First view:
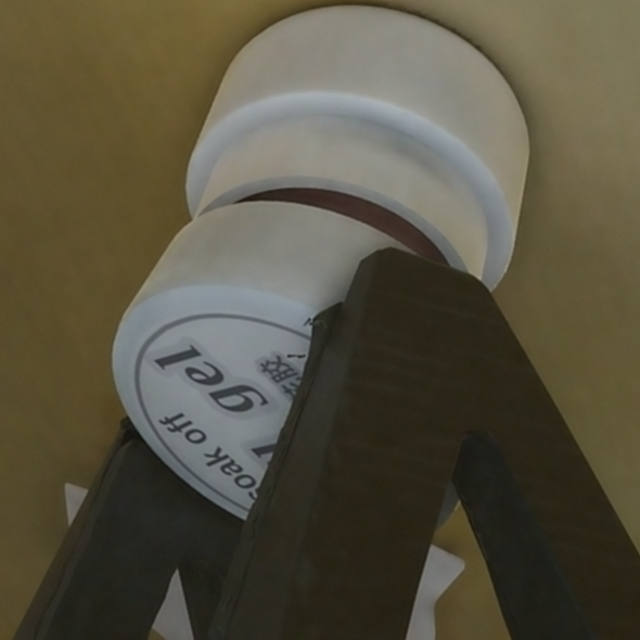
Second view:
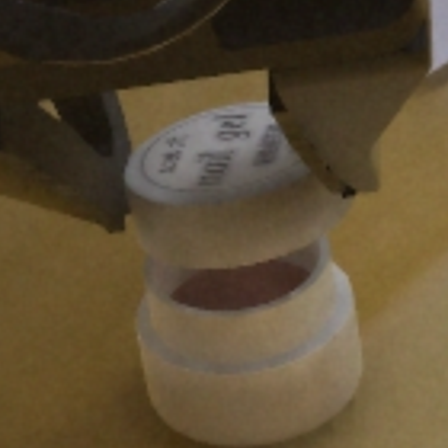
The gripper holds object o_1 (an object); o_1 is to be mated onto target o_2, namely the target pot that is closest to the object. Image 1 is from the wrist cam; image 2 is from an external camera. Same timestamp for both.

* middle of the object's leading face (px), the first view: (324, 339)
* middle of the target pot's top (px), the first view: (326, 285)
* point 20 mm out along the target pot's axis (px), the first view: (279, 450)
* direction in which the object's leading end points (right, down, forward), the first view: [0.40, -0.60, 0.69]
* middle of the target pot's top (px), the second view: (236, 259)
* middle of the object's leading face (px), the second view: (245, 214)
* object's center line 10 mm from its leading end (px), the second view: (232, 156)
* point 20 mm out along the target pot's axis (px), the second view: (218, 152)
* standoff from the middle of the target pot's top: 8.3 mm
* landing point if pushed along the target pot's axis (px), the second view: (252, 258)
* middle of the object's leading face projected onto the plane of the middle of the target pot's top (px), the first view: (342, 274)
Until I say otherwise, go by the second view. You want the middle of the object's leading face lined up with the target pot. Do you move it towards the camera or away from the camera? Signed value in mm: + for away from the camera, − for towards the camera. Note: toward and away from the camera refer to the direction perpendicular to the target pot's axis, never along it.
0.5
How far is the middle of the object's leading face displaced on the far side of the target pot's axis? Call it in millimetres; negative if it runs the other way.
-0.5
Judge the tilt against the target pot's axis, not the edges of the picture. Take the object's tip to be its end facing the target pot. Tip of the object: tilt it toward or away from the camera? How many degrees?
Away, 9°
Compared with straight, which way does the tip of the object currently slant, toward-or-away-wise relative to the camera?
Toward the camera
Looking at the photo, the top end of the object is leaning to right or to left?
left
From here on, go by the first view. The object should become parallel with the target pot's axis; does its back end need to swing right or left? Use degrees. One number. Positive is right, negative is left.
9
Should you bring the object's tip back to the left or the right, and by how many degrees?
The left, 9°
